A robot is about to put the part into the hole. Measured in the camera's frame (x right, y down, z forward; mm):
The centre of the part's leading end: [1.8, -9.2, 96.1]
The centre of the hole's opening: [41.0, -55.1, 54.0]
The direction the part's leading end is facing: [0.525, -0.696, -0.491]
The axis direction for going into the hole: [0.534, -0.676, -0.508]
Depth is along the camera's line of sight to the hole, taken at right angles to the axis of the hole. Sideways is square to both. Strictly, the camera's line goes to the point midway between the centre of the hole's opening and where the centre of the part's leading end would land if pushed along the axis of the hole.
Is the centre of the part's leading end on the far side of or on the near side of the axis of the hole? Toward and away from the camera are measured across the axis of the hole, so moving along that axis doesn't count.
Far side
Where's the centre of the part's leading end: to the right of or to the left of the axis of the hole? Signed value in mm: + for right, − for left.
-2.1
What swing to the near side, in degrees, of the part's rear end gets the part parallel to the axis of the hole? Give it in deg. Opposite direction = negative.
-1
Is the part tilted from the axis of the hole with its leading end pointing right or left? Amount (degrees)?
1° left
